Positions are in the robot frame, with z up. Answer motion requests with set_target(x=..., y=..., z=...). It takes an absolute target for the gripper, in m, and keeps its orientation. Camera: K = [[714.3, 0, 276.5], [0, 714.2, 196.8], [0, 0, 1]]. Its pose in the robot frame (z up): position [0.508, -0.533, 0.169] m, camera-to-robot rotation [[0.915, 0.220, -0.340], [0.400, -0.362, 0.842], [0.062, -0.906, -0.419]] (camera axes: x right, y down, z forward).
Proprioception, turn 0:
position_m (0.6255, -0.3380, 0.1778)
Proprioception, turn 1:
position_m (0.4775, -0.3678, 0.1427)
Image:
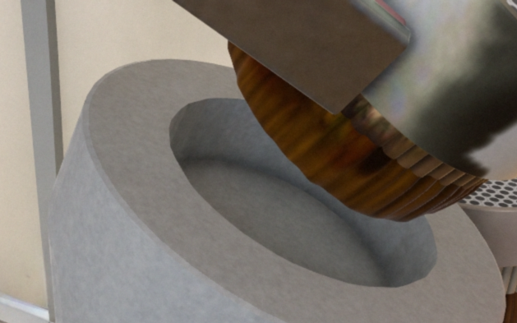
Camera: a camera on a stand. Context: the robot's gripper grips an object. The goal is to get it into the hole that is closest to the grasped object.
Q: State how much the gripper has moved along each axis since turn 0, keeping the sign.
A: (-0.1480, -0.0298, -0.0351)

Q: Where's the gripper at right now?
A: (0.4775, -0.3678, 0.1427)

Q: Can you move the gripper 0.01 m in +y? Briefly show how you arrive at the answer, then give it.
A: Now at (0.4775, -0.3678, 0.1427)
Move by (0.0000, 0.0100, 0.0000)
x: 0.4775 + 0.0000 = 0.4775
y: -0.3678 + 0.0100 = -0.3578
z: 0.1427 + 0.0000 = 0.1427
=> set_target(x=0.4775, y=-0.3578, z=0.1427)

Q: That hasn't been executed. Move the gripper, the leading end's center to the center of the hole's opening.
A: set_target(x=0.4689, y=-0.3658, z=0.1154)
